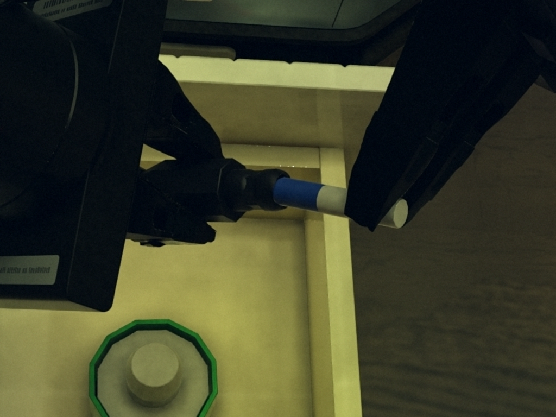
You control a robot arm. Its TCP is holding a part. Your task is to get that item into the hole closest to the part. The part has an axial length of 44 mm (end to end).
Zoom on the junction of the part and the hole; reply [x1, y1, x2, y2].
[260, 100, 400, 240]
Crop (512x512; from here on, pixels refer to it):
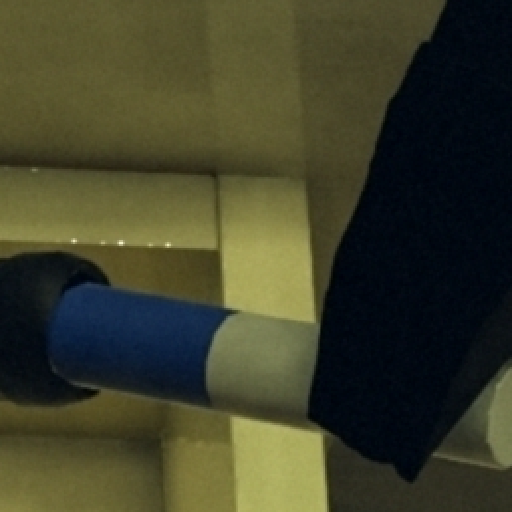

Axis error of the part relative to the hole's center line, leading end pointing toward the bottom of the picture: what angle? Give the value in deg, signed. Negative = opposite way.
-9

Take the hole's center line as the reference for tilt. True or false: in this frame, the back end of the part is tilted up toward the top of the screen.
False

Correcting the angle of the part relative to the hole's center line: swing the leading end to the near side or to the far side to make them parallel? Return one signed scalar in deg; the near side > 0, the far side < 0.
4

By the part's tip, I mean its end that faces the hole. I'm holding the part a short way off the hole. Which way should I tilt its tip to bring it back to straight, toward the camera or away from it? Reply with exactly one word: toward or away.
toward

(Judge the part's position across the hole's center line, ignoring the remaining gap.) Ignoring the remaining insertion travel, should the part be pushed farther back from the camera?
Yes.

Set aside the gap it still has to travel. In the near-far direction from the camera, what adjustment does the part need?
Move it farther from the camera.

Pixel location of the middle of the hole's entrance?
(86, 330)

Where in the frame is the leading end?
(69, 331)

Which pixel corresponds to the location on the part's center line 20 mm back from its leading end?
(264, 368)

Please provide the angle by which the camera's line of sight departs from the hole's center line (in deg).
61°

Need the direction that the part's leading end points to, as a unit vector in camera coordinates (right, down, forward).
[-0.82, -0.17, 0.54]

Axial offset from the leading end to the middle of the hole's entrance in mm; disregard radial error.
2.4 mm

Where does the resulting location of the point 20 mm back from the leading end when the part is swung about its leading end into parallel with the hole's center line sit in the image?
(274, 330)

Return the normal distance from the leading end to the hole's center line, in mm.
7.2 mm

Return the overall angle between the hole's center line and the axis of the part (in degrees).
10°
